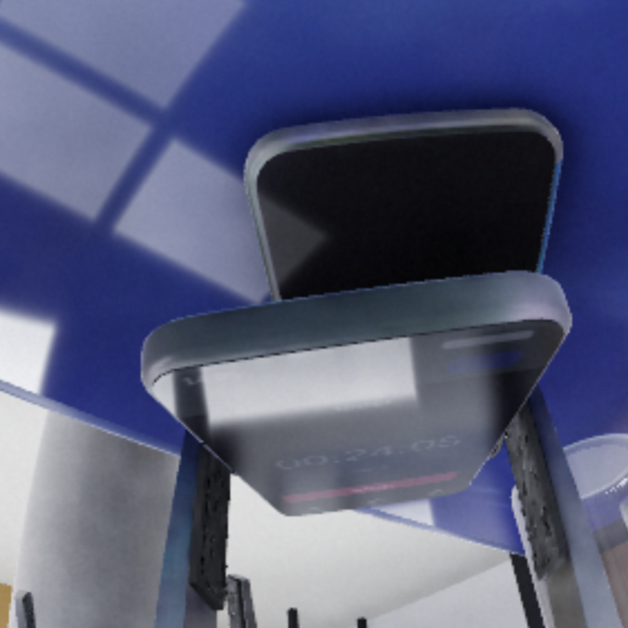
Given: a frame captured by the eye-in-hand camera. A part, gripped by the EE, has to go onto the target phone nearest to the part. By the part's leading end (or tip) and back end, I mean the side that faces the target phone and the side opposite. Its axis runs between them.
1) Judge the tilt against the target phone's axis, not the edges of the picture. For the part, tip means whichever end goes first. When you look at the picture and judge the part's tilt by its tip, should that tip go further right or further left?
The tip should go further left.

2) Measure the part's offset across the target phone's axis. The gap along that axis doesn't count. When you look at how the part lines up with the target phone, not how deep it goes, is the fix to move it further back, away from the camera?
Yes

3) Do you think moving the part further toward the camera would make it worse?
Yes

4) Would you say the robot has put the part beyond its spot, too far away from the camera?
No

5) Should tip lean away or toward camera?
away

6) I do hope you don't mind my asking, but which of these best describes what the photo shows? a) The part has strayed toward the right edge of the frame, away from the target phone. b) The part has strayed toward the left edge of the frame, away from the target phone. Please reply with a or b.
b

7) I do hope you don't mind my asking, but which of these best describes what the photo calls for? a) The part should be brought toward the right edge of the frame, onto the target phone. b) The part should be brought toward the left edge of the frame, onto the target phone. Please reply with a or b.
a
